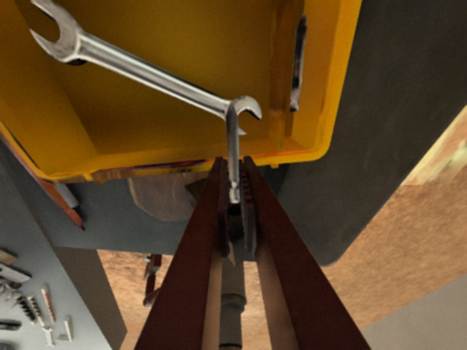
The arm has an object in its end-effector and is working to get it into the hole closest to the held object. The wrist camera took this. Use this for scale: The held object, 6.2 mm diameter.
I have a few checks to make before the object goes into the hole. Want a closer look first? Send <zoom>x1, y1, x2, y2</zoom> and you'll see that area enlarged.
<zoom>180, 150, 280, 250</zoom>
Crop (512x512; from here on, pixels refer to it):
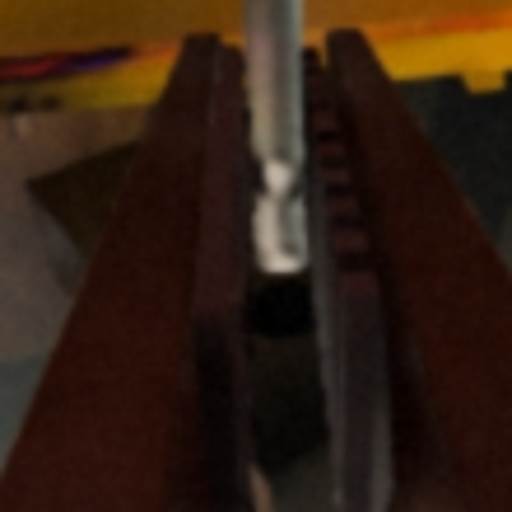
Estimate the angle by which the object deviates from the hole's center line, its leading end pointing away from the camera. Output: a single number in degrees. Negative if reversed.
-11
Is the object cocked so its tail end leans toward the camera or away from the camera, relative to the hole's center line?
Away
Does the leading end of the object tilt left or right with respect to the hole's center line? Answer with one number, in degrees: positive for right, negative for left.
-4
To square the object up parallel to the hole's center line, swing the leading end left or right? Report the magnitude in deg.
4 deg right
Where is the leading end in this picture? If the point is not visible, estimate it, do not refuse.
(282,262)
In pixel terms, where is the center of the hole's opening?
(282,309)
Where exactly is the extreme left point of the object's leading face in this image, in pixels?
(255,263)
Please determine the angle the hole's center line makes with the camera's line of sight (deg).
49
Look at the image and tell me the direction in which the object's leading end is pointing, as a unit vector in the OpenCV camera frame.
[0.04, 0.96, 0.27]
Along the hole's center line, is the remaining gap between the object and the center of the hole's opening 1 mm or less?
No
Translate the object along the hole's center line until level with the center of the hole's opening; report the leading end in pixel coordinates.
(287,310)
